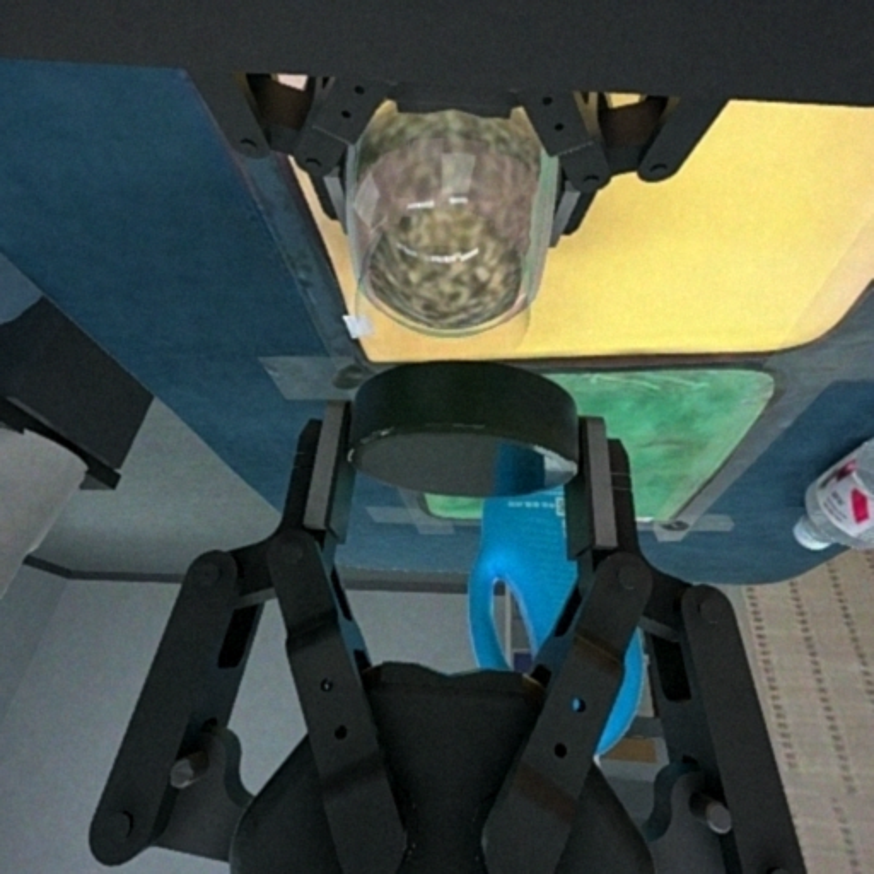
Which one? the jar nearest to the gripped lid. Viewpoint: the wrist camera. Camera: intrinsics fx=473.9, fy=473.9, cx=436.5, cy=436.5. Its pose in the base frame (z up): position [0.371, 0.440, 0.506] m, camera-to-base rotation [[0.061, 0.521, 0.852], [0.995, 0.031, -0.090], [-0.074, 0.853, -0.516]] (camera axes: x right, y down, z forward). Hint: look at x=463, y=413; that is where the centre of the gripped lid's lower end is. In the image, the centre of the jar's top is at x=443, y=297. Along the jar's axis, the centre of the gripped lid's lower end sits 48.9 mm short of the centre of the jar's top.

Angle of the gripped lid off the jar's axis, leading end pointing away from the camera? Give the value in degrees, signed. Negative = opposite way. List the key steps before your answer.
If it were straight, the gripped lid would be seen about 56° from end-on
It's seen about 66° from end-on
Its rear end leans 66 - 56 = 10° farther from the camera, so its leading end points closer to the camera
So: -10

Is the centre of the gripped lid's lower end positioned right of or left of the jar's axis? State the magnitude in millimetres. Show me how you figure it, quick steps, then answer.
Leading end at x=463, y=413, jar at x=443, y=297
Gap along the axis ≈ 48.9 mm
Pushed straight on, it lands at x=470, y=298
Its miss has a component of 26.5 px right
Scale that way ≈ 2.84 px/mm
Offset = 26.5 / 2.84 = 9.3 mm
So: 9.3 mm right

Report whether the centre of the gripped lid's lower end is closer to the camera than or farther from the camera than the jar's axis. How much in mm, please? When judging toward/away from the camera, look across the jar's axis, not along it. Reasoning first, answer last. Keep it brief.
Leading end at x=463, y=413, jar at x=443, y=297
Gap along the axis ≈ 48.9 mm
Pushed straight on, it lands at x=470, y=298
Its miss has a component of 1.5 px closer to the camera
Scale that way ≈ 2.19 px/mm
Offset = 1.5 / 2.19 = 0.7 mm
So: 0.7 mm closer

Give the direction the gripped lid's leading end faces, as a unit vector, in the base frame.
[-0.18, 0.01, -0.98]

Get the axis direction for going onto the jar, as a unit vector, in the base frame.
[0.00, 0.00, -1.00]

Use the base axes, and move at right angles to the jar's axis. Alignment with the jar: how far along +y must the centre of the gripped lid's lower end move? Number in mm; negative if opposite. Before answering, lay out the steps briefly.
Move right ≈ -9.3 mm, along [0.08, 1.00, 0.00]
Move farther from the camera ≈ 0.7 mm, along [1.00, -0.08, 0.00]
y: -9.3 × 1.0 + 0.7 × -0.08 = -9.4 mm
So: -9.4
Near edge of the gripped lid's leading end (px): x=472, y=358
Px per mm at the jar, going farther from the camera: 2.2
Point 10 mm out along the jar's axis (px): x=441, y=318
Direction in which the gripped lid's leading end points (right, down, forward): [0.07, -0.93, 0.35]
